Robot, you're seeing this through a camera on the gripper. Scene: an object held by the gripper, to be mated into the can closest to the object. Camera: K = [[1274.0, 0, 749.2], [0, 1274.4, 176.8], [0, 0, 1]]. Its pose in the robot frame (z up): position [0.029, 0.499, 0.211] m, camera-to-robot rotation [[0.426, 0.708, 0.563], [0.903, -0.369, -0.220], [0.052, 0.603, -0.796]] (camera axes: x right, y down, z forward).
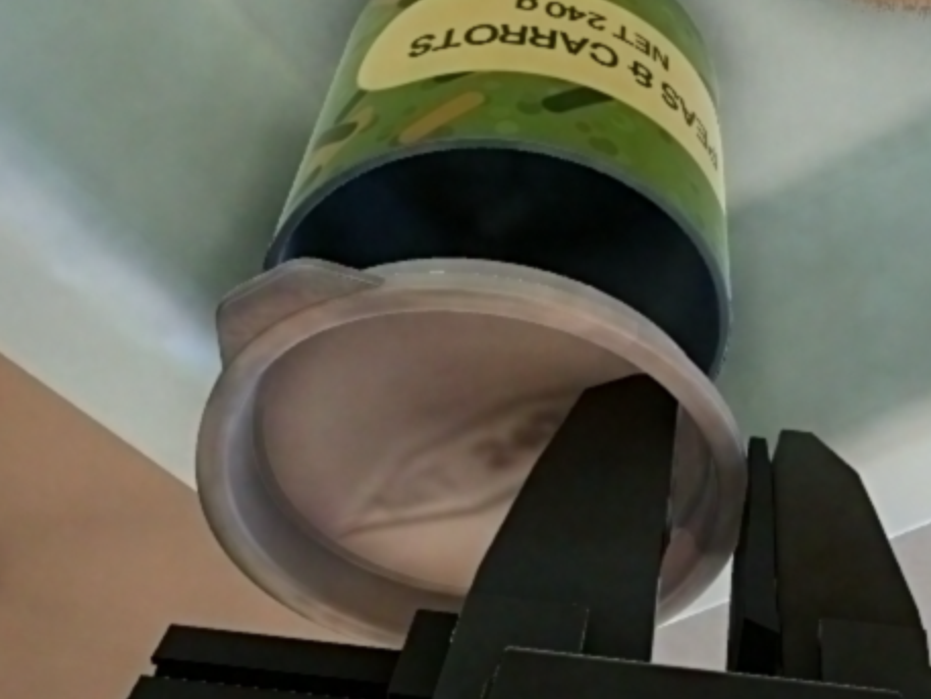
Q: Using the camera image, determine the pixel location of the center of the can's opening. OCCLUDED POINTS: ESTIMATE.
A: (500, 326)

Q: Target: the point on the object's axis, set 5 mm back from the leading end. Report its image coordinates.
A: (480, 471)

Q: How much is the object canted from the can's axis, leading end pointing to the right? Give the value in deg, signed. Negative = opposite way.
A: +1

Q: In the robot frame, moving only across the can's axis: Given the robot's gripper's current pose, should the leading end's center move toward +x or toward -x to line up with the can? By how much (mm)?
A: 0 mm

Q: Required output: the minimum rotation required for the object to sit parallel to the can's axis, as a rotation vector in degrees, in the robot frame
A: [0, 2, 0]

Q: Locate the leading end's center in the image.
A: (486, 440)

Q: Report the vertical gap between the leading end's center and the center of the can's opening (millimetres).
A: 20

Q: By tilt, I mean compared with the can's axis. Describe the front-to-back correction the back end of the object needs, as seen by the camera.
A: Leaning away from the camera

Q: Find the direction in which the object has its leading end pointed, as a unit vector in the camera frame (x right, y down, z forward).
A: [-0.04, -0.58, 0.82]

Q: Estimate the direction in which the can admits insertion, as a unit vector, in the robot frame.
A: [0.00, 0.00, -1.00]
